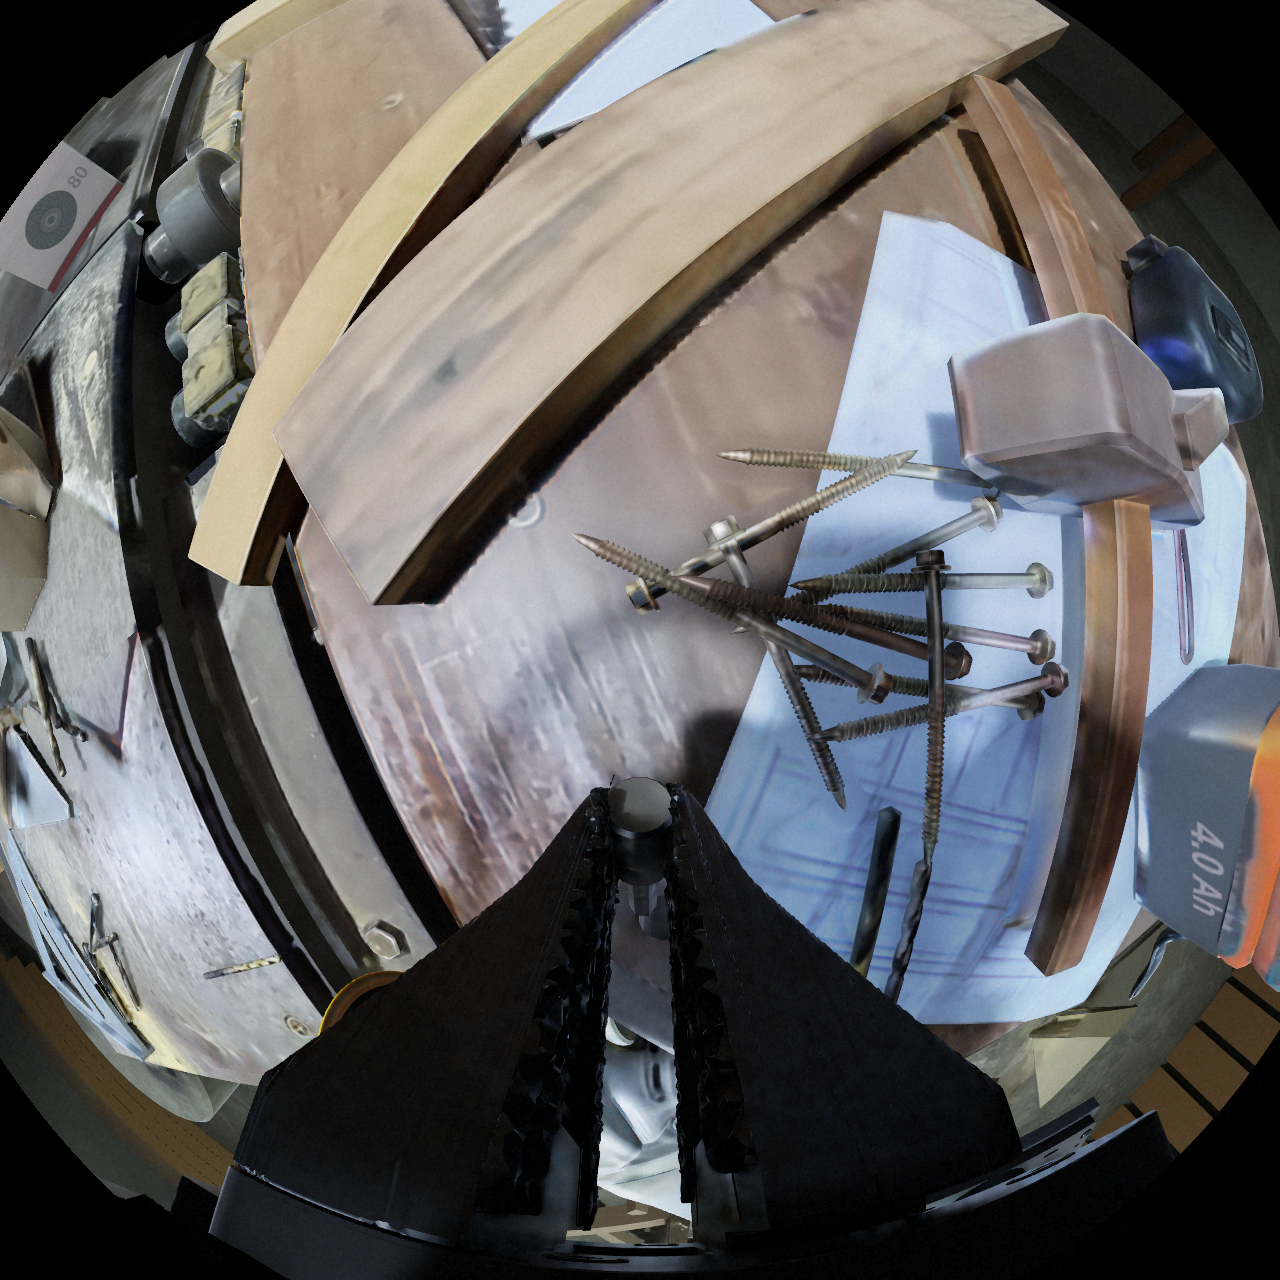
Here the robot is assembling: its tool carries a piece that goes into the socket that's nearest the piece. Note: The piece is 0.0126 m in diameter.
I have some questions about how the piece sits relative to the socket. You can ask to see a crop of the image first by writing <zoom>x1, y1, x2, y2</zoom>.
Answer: <zoom>540, 690, 780, 930</zoom>
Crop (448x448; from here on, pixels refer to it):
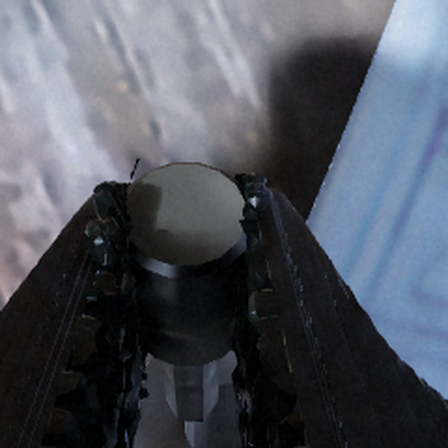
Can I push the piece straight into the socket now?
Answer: Not yet. Swing the piece's tail end 12° away from the camera, pivoting on its leading end. Move the piece 5.7 mm right and 1.5 mm toward the camera. Then slide it straight in.
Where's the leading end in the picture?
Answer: (192, 403)
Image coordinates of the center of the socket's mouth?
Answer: (236, 424)
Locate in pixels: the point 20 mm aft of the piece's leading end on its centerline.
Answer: (189, 339)
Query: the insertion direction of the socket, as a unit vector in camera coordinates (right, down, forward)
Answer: [0.01, 0.89, 0.46]
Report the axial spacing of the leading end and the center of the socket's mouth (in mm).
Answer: 2.7 mm
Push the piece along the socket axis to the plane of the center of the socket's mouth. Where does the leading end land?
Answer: (192, 414)
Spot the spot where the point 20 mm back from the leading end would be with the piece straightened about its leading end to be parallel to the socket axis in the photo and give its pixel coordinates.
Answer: (191, 308)
